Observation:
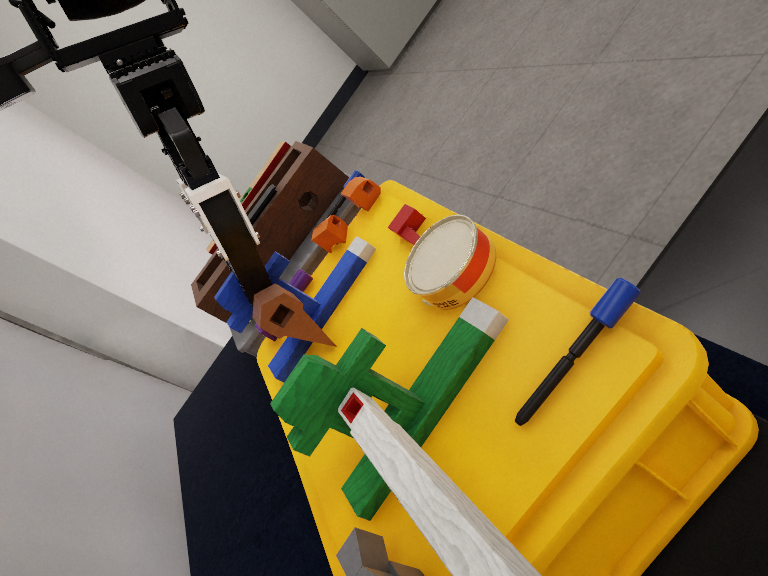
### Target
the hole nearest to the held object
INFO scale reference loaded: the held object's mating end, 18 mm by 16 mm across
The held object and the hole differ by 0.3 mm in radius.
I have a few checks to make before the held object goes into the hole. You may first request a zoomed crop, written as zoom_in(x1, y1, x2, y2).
zoom_in(240, 260, 460, 480)
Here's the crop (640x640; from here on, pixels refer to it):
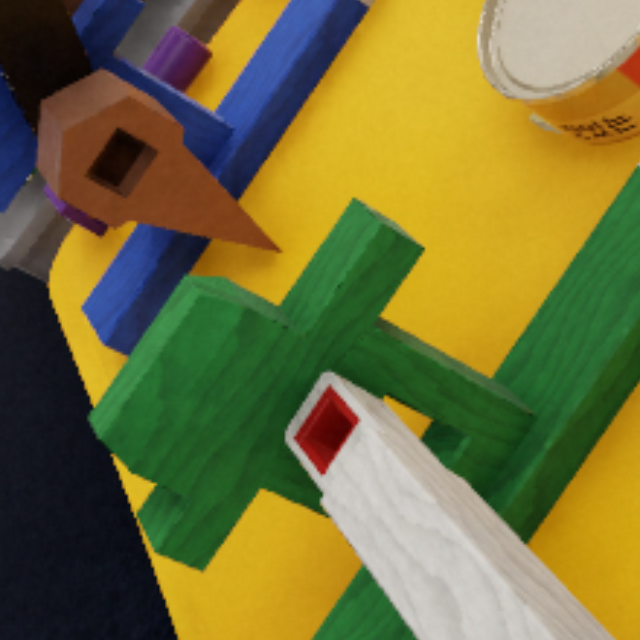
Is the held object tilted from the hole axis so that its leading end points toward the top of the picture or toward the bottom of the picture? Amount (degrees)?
6.5° down
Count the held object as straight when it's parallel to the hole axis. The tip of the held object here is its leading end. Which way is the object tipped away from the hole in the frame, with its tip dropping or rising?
dropping
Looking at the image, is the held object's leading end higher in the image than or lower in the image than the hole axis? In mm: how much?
0.2 mm higher
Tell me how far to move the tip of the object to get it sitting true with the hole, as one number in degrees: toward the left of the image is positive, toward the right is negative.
3.8°
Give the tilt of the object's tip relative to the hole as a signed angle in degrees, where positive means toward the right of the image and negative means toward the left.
+3.8°
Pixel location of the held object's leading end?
(327, 412)
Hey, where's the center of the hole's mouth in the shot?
(122, 163)
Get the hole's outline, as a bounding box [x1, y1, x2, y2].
[84, 126, 159, 199]
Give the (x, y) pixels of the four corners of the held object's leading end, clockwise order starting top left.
(323, 368), (371, 396), (331, 455), (283, 429)
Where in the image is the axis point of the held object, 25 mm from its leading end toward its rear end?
(366, 458)
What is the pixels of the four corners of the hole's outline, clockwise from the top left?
(117, 126), (159, 150), (126, 199), (84, 176)
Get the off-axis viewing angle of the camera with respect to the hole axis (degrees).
25.4
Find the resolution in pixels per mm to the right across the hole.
3.1
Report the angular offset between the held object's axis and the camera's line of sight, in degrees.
29.8
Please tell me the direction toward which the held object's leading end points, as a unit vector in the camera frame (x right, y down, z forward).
[-0.37, -0.19, 0.91]
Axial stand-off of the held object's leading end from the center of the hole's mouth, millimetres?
167.0 mm
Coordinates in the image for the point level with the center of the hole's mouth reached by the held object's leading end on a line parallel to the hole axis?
(123, 162)
